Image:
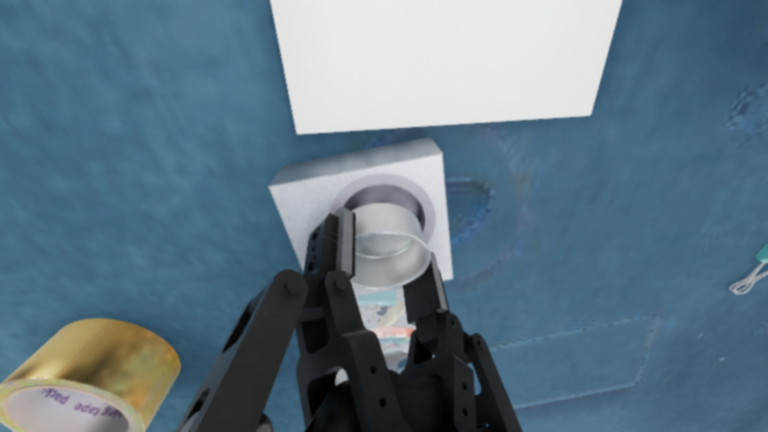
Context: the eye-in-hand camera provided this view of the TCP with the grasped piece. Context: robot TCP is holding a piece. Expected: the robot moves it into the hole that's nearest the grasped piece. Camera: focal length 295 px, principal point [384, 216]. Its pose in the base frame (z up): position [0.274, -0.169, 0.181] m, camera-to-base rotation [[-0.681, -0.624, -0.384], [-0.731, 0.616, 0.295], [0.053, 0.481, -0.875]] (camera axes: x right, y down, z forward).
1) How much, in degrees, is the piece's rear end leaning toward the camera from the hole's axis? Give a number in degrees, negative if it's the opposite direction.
-18
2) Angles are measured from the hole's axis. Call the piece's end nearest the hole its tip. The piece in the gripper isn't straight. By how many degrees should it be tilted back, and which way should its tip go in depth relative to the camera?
18°, tip away from the camera
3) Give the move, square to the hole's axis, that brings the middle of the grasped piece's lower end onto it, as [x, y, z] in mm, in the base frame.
[-1.0, -2.5, 0.0]
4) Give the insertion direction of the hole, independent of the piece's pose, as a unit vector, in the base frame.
[0.00, 0.00, -1.00]
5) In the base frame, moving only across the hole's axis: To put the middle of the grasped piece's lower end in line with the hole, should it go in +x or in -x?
-x
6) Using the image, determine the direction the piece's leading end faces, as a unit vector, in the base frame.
[0.24, -0.18, -0.95]
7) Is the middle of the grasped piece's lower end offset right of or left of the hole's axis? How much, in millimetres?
left, 3 mm
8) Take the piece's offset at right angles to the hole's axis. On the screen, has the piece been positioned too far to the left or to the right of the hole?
It has been positioned too far to the left.
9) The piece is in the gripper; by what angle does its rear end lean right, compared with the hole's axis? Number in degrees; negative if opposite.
1
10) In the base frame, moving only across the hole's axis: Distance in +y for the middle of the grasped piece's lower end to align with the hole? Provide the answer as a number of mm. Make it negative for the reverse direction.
-2
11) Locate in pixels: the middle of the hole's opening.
[382, 224]
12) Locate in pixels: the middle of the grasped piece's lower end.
[378, 232]
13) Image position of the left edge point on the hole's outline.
[339, 227]
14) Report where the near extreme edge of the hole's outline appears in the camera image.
[379, 184]
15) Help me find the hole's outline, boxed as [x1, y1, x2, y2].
[339, 184, 424, 258]
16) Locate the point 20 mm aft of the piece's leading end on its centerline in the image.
[381, 261]
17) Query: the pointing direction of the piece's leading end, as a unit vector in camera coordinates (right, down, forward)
[-0.08, -0.72, 0.69]
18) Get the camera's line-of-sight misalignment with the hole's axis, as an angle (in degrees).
30°
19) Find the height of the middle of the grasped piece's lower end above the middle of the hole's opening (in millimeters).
7 mm
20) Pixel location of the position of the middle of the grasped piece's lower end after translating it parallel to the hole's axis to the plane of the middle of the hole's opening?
[378, 225]
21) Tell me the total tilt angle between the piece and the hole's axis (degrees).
18°
